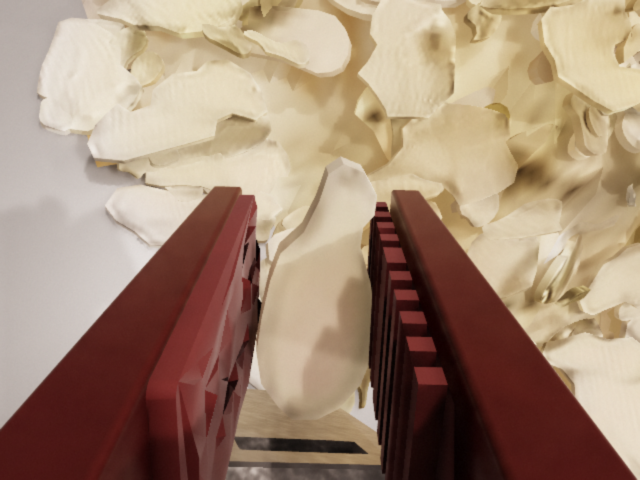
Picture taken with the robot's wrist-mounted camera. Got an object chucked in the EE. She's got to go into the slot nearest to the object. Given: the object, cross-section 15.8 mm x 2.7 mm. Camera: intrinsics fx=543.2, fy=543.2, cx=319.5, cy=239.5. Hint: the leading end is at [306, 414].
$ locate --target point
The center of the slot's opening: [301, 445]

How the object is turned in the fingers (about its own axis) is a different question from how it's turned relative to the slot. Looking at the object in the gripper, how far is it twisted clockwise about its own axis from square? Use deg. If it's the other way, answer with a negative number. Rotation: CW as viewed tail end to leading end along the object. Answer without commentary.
-14

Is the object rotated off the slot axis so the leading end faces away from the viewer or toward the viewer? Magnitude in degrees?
19° away

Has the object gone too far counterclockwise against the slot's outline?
No

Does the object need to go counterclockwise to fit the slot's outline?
Yes
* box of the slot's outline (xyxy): [230, 436, 370, 454]
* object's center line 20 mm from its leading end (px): [328, 276]
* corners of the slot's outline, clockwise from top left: [230, 436], [353, 441], [370, 454], [240, 450]
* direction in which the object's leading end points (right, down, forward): [-0.15, 0.96, 0.25]
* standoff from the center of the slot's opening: 4.2 mm
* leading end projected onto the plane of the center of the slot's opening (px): [301, 445]
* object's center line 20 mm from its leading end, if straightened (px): [329, 269]
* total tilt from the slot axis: 19°
